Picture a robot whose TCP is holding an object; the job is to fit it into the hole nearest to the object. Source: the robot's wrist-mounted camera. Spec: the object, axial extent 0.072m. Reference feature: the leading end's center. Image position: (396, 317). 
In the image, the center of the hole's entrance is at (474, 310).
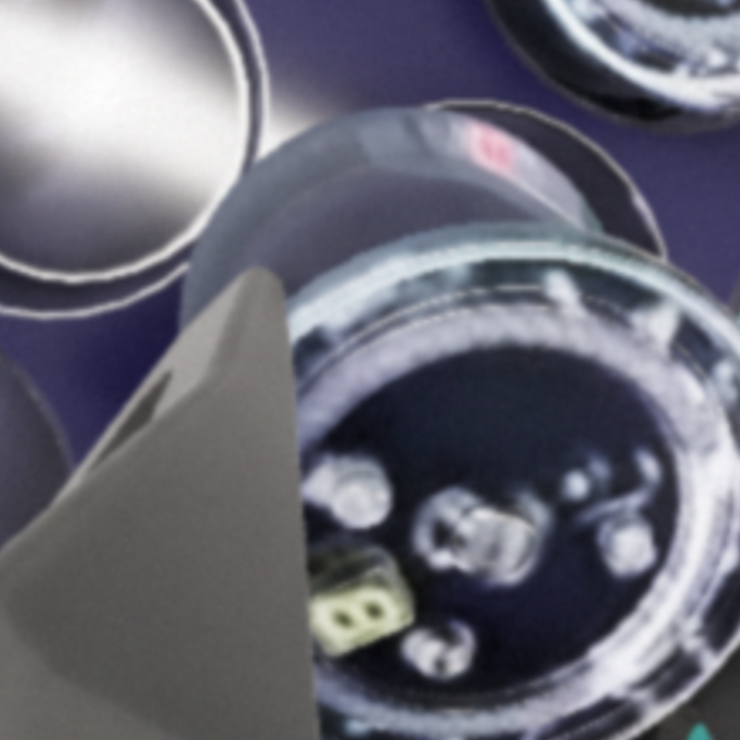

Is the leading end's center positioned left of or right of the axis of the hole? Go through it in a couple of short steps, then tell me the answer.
Leading end at (396, 317), hole at (474, 310)
Gap along the axis ≈ 17.8 mm
Pushed straight in, it lands at (383, 303)
Its miss has a component of 90.6 px left
Scale that way ≈ 5.48 px/mm
Offset = 90.6 / 5.48 = 16.5 mm
Final answer: left
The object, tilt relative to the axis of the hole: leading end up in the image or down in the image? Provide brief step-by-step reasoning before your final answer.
Leading end at (396, 317)
50 mm back along its center line: (458, 459)
If it were straight, that would be at (451, 378)
The difference has a component of 84.1 px down in the image
At about 7.86 px/mm, that's 84.1 / 7.86 = 10.7 mm
Its back end leans asin(10.7 / 50) = 12° that way, so its leading end points up in the image
Final answer: up
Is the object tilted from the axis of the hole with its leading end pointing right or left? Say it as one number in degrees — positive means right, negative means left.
-1
